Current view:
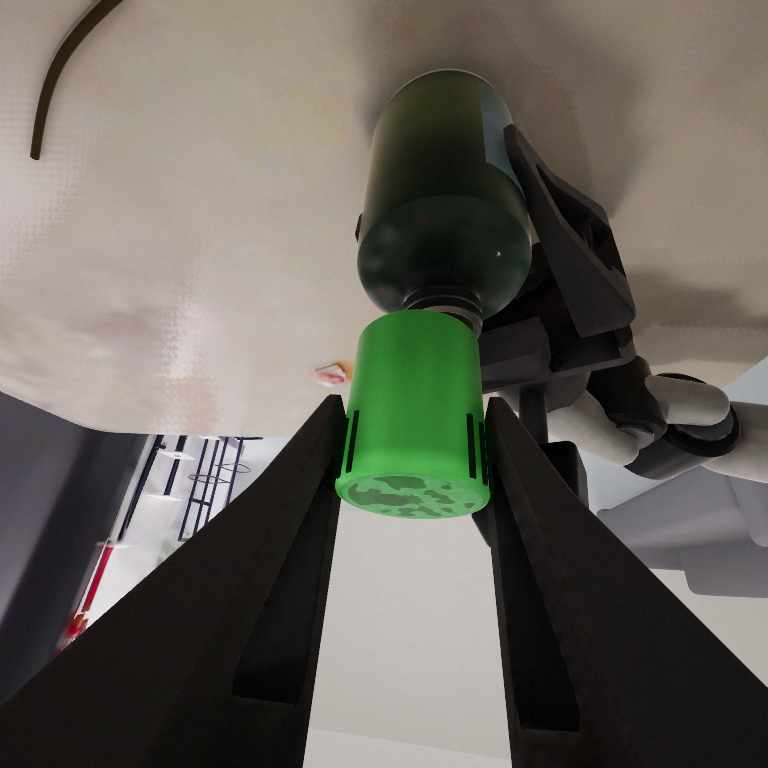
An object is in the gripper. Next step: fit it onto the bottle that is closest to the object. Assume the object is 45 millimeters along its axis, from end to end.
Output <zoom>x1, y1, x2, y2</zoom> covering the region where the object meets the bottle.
<zoom>260, 230, 560, 530</zoom>
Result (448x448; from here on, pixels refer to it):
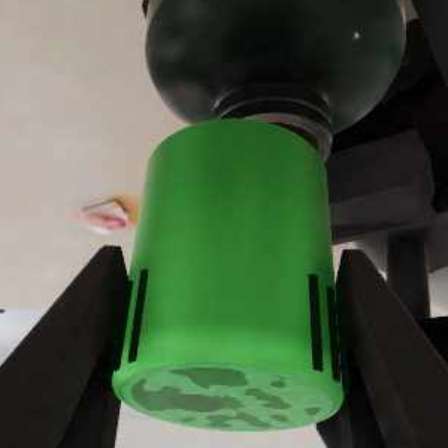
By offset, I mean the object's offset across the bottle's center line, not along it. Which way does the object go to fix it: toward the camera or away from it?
Away from the camera, 3.3 mm.
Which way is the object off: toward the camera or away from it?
Toward the camera, 3.3 mm.
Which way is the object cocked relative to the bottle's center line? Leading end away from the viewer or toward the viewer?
Away
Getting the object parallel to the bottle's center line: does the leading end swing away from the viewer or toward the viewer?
Toward
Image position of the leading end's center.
(234, 182)
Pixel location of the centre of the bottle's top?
(270, 154)
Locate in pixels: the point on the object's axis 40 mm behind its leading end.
(226, 371)
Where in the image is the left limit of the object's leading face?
(146, 181)
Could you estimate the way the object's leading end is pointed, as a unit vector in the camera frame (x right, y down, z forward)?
[0.08, -0.82, 0.56]
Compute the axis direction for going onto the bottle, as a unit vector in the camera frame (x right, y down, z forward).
[0.07, -0.88, 0.46]
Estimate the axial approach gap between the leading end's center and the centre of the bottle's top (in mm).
9.2 mm
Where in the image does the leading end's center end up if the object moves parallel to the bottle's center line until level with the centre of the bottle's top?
(235, 145)
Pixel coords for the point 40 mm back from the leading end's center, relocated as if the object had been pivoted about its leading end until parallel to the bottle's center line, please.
(227, 379)
